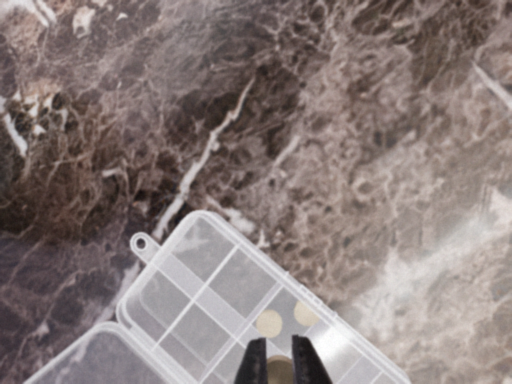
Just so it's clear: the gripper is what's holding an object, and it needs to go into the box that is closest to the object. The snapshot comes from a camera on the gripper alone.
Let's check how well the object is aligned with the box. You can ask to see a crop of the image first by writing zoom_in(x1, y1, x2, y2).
zoom_in(200, 194, 390, 384)
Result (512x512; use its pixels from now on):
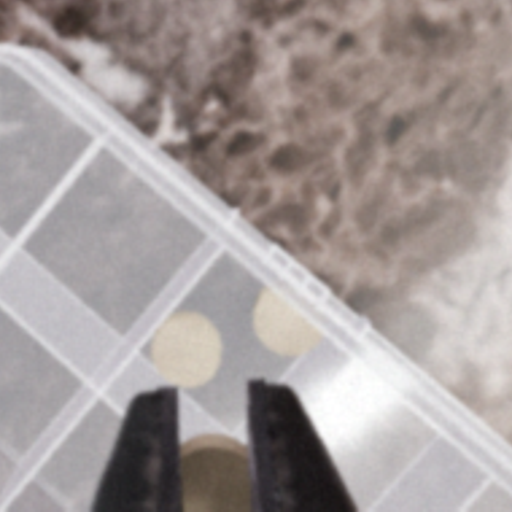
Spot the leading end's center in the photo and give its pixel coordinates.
(213, 474)
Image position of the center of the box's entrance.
(223, 376)
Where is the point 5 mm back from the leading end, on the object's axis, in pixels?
(214, 501)
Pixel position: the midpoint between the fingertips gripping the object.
(211, 430)
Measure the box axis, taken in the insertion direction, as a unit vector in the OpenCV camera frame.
[0.16, 0.00, 0.99]
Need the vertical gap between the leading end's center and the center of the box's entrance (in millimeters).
25.2
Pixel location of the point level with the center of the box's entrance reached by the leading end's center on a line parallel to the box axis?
(226, 376)
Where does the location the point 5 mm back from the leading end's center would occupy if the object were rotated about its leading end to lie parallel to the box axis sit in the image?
(209, 500)
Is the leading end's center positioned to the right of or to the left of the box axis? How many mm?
0.5 mm right
